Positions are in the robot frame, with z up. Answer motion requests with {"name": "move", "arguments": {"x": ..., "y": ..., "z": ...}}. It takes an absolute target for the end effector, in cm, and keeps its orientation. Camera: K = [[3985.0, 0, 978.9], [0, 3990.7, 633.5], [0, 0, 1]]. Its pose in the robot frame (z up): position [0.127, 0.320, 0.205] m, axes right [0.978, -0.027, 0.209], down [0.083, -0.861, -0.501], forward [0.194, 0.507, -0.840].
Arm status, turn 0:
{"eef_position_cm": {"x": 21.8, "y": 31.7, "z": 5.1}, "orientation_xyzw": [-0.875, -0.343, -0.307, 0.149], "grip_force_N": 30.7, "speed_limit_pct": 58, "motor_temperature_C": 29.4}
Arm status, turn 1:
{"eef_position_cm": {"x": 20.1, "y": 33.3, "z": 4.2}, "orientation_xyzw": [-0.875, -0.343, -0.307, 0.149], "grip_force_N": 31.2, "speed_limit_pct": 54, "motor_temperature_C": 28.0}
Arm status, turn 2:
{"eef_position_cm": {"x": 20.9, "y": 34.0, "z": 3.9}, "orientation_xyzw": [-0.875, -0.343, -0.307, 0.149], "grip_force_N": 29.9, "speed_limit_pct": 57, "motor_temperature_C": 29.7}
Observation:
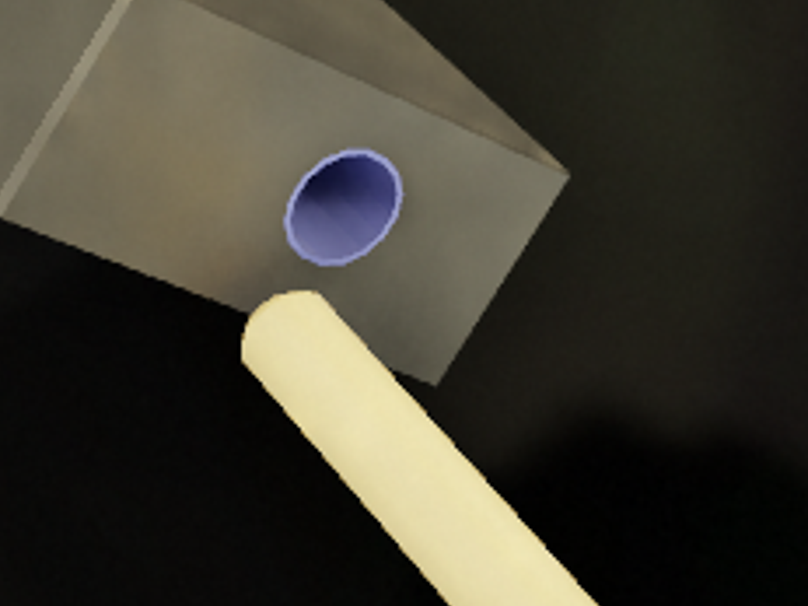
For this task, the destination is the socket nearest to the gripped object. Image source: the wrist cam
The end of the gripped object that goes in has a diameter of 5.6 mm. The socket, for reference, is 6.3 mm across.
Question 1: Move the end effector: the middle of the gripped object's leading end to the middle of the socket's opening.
{"name": "move", "arguments": {"x": 21.2, "y": 34.6, "z": 4.1}}
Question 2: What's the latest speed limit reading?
57%
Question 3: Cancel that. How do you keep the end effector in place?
{"name": "move", "arguments": {"x": 20.9, "y": 34.0, "z": 3.9}}
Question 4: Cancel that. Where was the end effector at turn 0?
{"x": 21.8, "y": 31.7, "z": 5.1}
